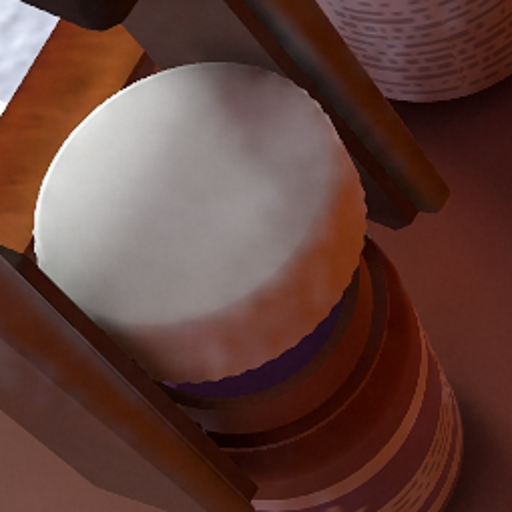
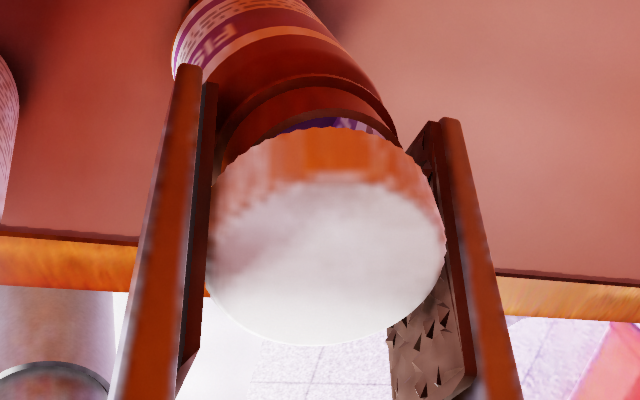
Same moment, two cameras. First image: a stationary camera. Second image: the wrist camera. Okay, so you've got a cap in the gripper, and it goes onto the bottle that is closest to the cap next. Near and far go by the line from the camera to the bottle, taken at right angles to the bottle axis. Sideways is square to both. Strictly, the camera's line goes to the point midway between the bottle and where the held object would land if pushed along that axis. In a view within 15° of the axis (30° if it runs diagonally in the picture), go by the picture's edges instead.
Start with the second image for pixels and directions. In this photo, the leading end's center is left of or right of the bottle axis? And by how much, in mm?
Left, 3 mm
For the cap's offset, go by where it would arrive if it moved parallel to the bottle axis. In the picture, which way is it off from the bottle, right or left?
left
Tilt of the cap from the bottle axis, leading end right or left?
Right
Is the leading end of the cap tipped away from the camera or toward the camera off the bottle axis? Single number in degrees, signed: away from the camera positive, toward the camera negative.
-4.9
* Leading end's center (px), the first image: (212, 242)
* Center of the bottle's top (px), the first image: (228, 284)
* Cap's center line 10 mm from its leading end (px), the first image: (183, 196)
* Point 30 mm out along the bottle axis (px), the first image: (166, 186)
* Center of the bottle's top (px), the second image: (321, 193)
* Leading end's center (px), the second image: (318, 222)
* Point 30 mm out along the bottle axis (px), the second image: (380, 304)
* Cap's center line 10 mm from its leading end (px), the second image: (326, 266)
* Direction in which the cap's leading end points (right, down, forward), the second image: [-0.11, -0.64, 0.76]
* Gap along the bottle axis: 7 mm
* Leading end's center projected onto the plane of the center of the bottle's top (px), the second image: (308, 200)
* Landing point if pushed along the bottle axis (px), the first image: (226, 263)
